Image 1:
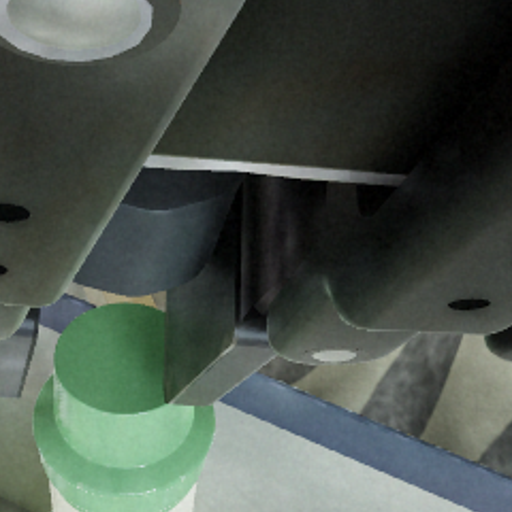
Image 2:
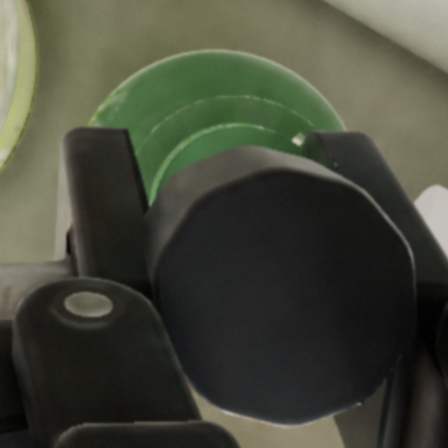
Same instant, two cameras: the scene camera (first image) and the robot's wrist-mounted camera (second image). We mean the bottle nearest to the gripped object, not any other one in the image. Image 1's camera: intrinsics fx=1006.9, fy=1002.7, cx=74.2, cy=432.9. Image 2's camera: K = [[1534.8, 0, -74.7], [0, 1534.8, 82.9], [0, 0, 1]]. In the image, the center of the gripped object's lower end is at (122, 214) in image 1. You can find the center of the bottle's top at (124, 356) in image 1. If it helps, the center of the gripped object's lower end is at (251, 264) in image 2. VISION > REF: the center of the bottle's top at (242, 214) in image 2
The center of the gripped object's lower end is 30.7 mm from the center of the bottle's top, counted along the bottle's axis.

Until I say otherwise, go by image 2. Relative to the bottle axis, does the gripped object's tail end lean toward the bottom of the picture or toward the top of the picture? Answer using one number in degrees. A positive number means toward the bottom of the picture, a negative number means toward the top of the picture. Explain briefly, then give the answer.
Leading end at (251, 264)
10 mm back along its center line: (273, 289)
If it were straight, that would be at (258, 272)
The difference has a component of 16.4 px toward the bottom of the picture
At about 11.5 px/mm, that's 16.4 / 11.5 = 1.4 mm
Its tail end leans asin(1.4 / 10) = 8° that way, so its leading end points toward the top of the picture
So: +8
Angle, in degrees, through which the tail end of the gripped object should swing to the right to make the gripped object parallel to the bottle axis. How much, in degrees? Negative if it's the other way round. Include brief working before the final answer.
Leading end at (251, 264)
10 mm back along its center line: (273, 289)
If it were straight, that would be at (258, 272)
The difference has a component of 14.7 px to the right
At about 11.69 px/mm, that's 14.7 / 11.69 = 1.3 mm
Its tail end leans asin(1.3 / 10) = 7° that way, so its leading end points to the left
So: -7
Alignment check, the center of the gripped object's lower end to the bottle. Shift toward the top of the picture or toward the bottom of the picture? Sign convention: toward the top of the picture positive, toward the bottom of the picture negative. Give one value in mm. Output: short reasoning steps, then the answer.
Leading end at (251, 264), bottle at (242, 214)
Gap along the axis ≈ 30.7 mm
Pushed straight on, it lands at (236, 244)
Its miss has a component of 30.3 px toward the bottom of the picture
Scale that way ≈ 8.83 px/mm
Offset = 30.3 / 8.83 = 3.4 mm
So: +3.4
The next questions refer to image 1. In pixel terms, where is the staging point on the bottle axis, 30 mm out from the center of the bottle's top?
(127, 197)
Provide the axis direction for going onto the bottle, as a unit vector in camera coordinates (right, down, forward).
[0.03, 0.55, 0.84]
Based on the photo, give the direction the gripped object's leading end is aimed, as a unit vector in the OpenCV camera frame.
[-0.10, 0.42, 0.90]
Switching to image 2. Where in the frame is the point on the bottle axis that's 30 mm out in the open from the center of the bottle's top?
(258, 227)
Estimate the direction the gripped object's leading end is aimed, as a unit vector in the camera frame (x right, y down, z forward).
[0.02, -0.10, 0.99]
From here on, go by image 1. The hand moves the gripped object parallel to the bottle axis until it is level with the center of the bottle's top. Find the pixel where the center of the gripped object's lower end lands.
(120, 375)
